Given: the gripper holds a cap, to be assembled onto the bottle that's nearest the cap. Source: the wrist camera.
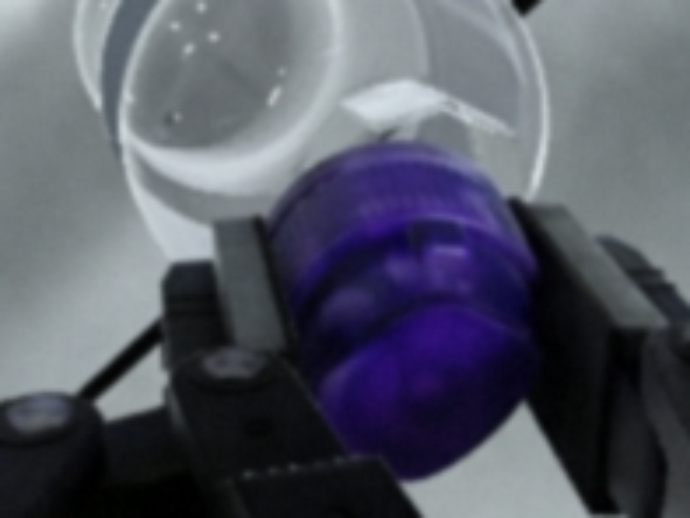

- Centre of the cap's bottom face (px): (383, 252)
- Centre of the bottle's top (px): (437, 200)
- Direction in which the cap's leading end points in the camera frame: [0.01, -0.49, 0.87]
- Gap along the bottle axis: 7 mm
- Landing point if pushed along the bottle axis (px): (368, 238)
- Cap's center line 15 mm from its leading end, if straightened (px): (420, 287)
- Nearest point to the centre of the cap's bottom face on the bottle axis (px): (455, 213)
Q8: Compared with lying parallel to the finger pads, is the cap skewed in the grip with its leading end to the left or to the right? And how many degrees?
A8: 0.0°
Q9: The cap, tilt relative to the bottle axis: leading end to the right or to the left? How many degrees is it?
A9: 4.2° right
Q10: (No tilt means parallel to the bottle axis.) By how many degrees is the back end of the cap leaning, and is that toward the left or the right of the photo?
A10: 4.2°, toward the left.
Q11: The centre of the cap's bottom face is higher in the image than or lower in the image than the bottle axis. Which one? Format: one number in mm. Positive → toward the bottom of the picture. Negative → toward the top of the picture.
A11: 5
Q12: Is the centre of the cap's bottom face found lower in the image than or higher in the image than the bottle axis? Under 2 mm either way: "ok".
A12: Lower
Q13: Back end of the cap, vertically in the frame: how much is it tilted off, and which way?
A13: 17.1°, down
